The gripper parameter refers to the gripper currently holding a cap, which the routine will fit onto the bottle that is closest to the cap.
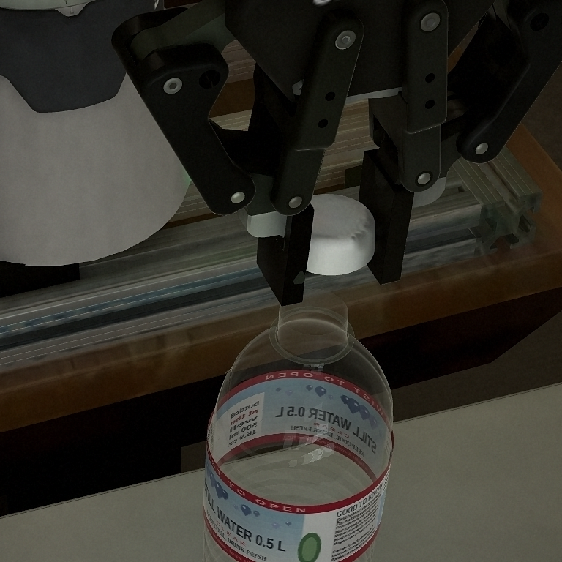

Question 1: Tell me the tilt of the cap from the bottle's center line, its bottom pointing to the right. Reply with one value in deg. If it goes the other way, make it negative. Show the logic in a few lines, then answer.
Bottom at (328, 248)
10 mm back along its center line: (329, 221)
If it were straight, that would be at (330, 223)
The difference has a component of 0.5 px to the left
At about 3.29 px/mm, that's 0.5 / 3.29 = 0.2 mm
Its tail end leans asin(0.2 / 10) = 1° that way, so its bottom points to the right
Final answer: 1

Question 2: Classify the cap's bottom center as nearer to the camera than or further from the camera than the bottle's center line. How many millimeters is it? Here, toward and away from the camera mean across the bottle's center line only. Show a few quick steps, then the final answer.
Bottom at (328, 248), bottle at (313, 311)
Gap along the axis ≈ 31.0 mm
Pushed straight on, it lands at (322, 322)
Its miss has a component of 10.1 px nearer to the camera
Scale that way ≈ 2.09 px/mm
Offset = 10.1 / 2.09 = 4.8 mm
Final answer: 4.8 mm nearer

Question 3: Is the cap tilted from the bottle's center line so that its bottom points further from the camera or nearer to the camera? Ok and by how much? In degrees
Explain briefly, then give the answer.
Bottom at (328, 248)
10 mm back along its center line: (329, 221)
If it were straight, that would be at (330, 223)
The difference has a component of 1.2 px further from the camera
At about 2.07 px/mm, that's 1.2 / 2.07 = 0.6 mm
Its tail end leans asin(0.6 / 10) = 3° that way, so its bottom points nearer to the camera
Final answer: 3 degrees nearer

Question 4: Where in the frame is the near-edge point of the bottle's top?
(311, 335)

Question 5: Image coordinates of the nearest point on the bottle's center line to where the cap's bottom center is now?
(319, 237)
